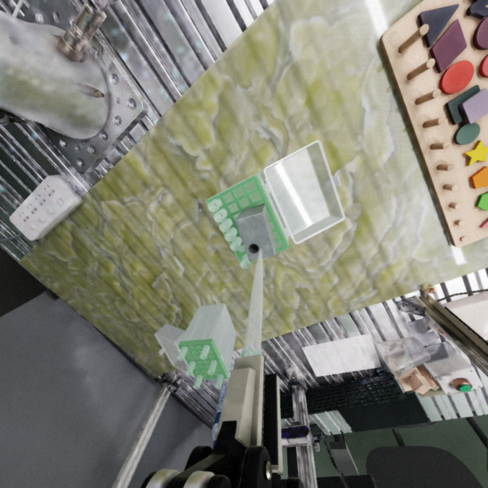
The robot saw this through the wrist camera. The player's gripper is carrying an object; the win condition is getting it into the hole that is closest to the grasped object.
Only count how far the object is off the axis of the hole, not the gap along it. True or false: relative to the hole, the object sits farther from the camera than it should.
False
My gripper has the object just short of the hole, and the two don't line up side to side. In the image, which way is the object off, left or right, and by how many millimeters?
Right, 9 mm
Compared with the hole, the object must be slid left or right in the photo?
Left
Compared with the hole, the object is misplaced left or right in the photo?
Right
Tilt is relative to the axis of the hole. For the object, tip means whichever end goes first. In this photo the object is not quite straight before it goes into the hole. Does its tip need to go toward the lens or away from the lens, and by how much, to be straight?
Away from the lens, 6°
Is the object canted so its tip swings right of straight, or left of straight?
Left
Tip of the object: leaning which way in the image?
Left
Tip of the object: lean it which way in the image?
Right
